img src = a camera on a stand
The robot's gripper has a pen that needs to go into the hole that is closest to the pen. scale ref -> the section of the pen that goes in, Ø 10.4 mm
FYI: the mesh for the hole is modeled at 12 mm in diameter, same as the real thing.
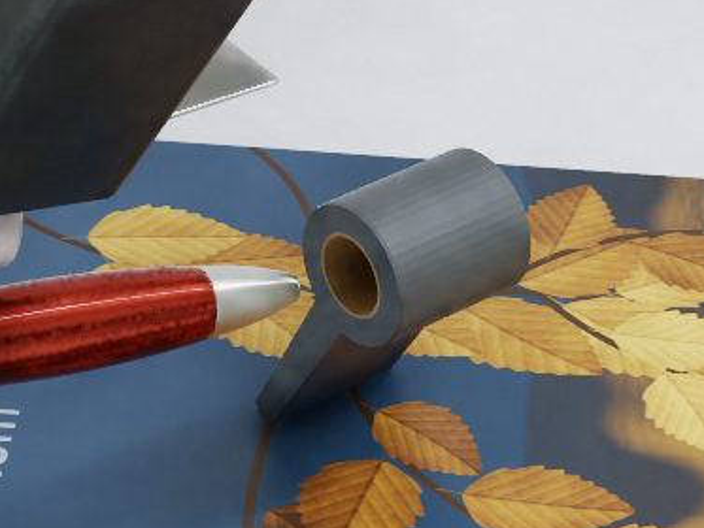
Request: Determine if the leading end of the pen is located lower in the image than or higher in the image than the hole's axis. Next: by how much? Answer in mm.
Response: 1.7 mm higher
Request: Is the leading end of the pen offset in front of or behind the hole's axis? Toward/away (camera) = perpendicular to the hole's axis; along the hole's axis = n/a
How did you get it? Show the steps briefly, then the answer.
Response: Leading end at [294, 287], hole at [350, 276]
Gap along the axis ≈ 10.5 mm
Pushed straight in, it lands at [352, 261]
Its miss has a component of 7.8 px toward the viewer
Scale that way ≈ 3.88 px/mm
Offset = 7.8 / 3.88 = 2.0 mm
Final answer: In front
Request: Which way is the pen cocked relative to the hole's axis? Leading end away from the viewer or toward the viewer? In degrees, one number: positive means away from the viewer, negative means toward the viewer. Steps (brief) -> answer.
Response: If it were straight, the pen would be seen about 58° from end-on
It's seen about 60° from end-on
Its tail end leans 60 - 58 = 2° away from the viewer, so its leading end points toward the viewer
Final answer: -2
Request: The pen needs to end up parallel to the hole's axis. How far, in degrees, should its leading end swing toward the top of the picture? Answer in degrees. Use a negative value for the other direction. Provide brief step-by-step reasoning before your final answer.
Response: Leading end at [294, 287]
30 mm back along its center line: [103, 319]
If it were straight, that would be at [120, 362]
The difference has a component of 46.6 px toward the top of the picture
At about 7.45 px/mm, that's 46.6 / 7.45 = 6.3 mm
Its tail end leans asin(6.3 / 30) = 12° that way, so its leading end points toward the bottom of the picture
Final answer: 12
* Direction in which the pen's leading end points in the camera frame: [0.87, -0.16, 0.47]
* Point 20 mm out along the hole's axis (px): [238, 324]
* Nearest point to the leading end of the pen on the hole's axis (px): [292, 301]
